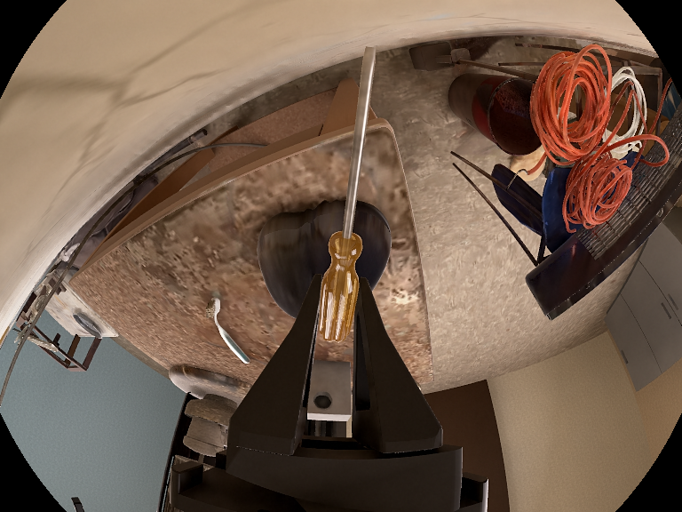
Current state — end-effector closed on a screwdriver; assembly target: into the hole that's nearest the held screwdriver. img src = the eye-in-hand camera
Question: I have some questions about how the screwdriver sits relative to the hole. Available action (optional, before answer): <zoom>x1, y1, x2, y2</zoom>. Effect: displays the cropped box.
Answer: <zoom>180, 230, 410, 460</zoom>
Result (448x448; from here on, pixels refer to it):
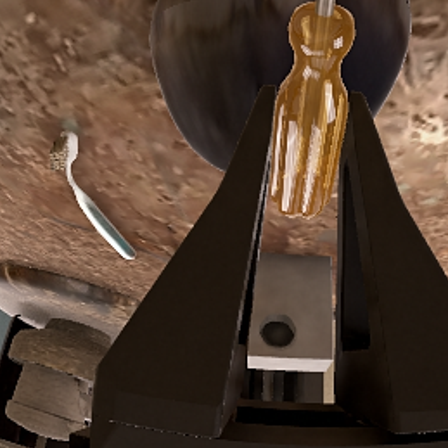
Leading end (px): [299, 201]
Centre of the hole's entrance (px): [277, 330]
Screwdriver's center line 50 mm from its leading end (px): [316, 71]
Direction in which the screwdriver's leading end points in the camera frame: [-0.09, 0.79, 0.61]
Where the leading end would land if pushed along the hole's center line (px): [277, 332]
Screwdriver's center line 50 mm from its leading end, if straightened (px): [318, 83]

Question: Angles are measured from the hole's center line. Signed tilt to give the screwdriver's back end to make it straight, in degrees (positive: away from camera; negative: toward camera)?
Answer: -4°

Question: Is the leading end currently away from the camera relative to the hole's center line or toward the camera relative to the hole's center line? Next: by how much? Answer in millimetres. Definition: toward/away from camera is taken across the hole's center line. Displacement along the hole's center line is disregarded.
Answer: Toward, 1.5 mm
